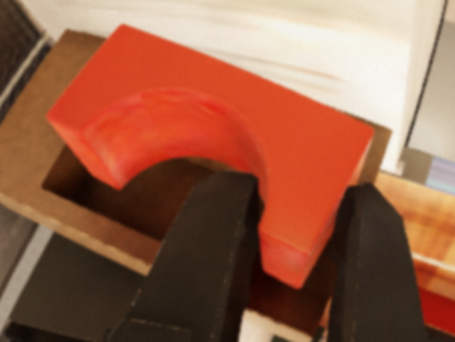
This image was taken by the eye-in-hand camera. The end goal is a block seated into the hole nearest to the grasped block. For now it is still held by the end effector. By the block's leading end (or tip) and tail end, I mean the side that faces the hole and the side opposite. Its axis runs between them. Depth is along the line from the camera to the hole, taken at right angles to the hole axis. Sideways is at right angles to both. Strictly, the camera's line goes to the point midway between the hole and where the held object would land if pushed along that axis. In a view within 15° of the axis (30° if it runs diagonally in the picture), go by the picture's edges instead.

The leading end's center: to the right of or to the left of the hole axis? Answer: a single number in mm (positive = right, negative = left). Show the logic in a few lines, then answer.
Leading end at [217, 181], hole at [160, 180]
Gap along the axis ≈ 1.4 mm
Pushed straight in, it lands at [218, 183]
Its miss has a component of 52.1 px right
Scale that way ≈ 3.98 px/mm
Offset = 52.1 / 3.98 = 13.1 mm
Answer: 13.1
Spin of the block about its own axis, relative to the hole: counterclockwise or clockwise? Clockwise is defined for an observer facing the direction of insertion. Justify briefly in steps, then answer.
Across its leading end, its midline runs from [186, 229] to [246, 137]
Matched to the hole, that would run from [192, 231] to [241, 134]
So it's rolled about 6° clockwise
Answer: Clockwise
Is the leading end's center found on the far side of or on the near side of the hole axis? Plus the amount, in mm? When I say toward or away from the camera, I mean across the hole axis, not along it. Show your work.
Leading end at [217, 181], hole at [160, 180]
Gap along the axis ≈ 1.4 mm
Pushed straight in, it lands at [218, 183]
Its miss has a component of 25.4 px to the near side
Scale that way ≈ 3.58 px/mm
Offset = 25.4 / 3.58 = 7.1 mm
Answer: Near side, 7.1 mm
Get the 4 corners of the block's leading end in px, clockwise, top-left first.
[150, 93], [354, 190], [299, 291], [90, 175]
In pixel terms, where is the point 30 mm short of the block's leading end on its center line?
[199, 117]
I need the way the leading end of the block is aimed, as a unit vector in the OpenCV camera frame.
[0.12, 0.33, 0.94]
